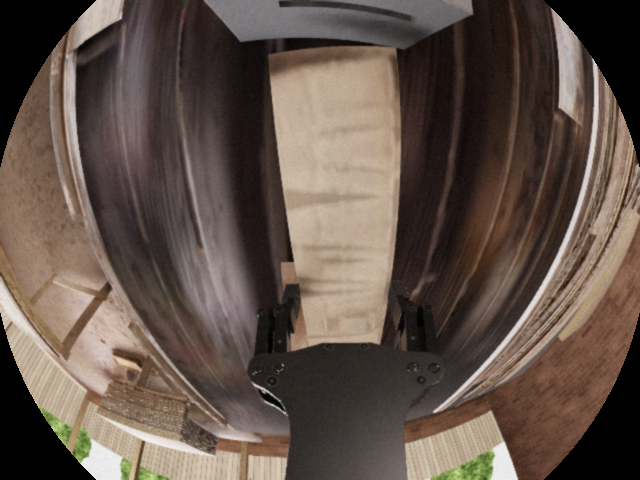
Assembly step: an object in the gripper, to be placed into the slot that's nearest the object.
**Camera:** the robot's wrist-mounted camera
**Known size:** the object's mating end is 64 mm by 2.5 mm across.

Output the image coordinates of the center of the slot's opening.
(350, 6)
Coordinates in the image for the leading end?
(331, 47)
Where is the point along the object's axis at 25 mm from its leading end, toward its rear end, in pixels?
(335, 91)
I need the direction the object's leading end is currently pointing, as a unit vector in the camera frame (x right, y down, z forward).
[-0.08, -0.87, -0.48]
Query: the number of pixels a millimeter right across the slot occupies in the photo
2.0
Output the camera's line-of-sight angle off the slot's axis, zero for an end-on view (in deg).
60
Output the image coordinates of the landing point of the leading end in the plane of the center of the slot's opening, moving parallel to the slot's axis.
(332, 8)
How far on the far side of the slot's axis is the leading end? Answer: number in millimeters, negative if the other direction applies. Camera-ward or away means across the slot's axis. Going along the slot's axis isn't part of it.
+3.5
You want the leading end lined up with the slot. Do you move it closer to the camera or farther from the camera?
closer
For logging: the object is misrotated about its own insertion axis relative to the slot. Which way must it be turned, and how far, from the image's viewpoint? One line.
clockwise 8 degrees
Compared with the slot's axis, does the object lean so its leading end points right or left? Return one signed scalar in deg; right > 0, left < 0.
-6
